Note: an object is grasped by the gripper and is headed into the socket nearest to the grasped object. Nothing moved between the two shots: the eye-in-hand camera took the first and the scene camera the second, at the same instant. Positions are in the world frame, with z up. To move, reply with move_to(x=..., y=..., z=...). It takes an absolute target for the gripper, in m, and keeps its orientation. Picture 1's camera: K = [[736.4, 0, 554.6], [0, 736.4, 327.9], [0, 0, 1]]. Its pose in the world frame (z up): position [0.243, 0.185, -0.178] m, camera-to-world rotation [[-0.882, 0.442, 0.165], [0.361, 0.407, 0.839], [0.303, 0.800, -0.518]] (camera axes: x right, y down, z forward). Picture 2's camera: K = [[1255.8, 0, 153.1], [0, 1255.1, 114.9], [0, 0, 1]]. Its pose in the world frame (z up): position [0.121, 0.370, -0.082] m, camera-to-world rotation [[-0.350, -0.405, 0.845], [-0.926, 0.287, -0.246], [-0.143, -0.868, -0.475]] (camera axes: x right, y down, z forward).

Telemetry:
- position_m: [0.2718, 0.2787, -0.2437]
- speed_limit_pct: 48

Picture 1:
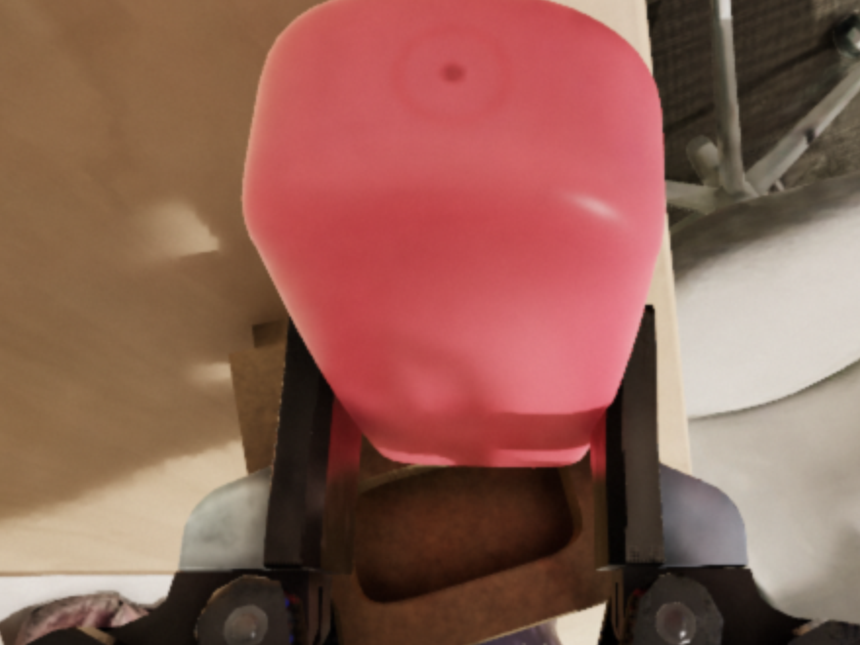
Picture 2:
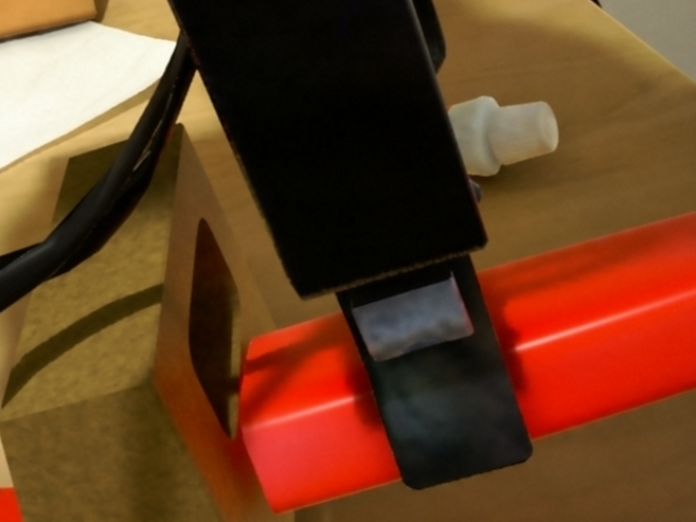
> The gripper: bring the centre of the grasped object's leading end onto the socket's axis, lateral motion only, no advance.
move_to(x=0.2815, y=0.2789, z=-0.2265)
